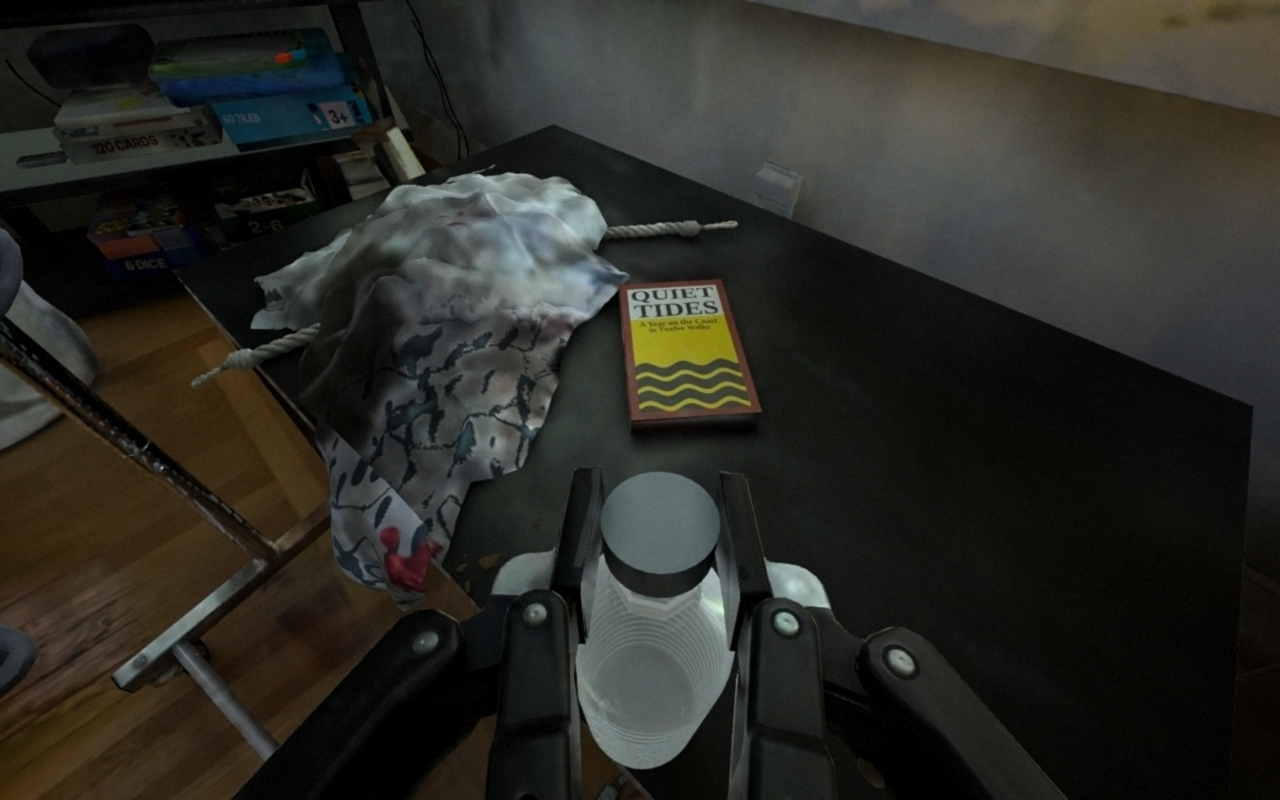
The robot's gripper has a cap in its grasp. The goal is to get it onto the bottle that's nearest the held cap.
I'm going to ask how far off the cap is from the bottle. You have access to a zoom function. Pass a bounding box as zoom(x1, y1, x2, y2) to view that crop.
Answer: zoom(550, 500, 740, 690)
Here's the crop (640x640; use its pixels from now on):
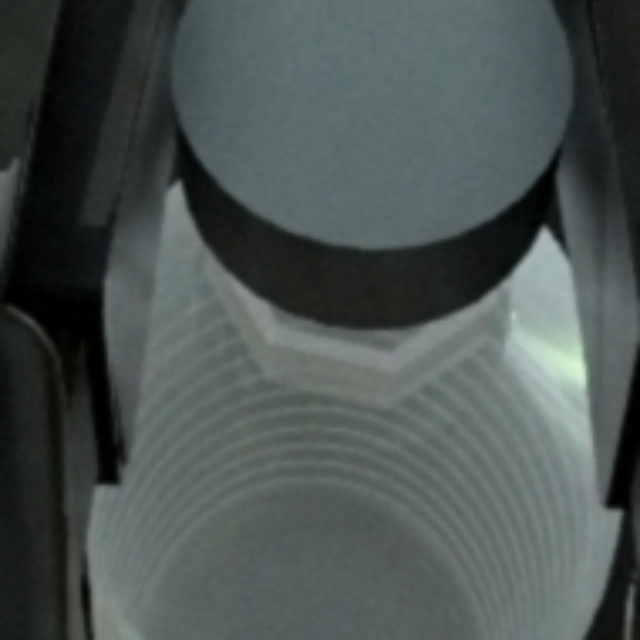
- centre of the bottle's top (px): x=361, y=212
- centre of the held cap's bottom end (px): x=366, y=148
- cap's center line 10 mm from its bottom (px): x=370, y=76
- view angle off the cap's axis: 31 degrees
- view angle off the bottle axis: 23 degrees
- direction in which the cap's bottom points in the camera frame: [0.00, 0.73, 0.68]
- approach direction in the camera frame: [-0.02, 0.65, 0.76]
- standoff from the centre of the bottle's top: 3.3 mm
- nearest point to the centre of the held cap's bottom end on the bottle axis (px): x=363, y=194
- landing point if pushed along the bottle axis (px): x=364, y=166
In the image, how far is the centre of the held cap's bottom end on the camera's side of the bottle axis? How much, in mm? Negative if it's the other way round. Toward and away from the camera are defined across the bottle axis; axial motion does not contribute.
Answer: -3.8
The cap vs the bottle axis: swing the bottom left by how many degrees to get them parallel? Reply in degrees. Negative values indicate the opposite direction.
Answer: 2
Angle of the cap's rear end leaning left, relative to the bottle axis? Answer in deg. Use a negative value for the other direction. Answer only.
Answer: 2
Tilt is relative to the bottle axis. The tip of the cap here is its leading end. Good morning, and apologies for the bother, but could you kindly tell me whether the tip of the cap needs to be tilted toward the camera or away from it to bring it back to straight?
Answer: Away
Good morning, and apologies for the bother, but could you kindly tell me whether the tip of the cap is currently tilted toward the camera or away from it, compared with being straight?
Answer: Toward
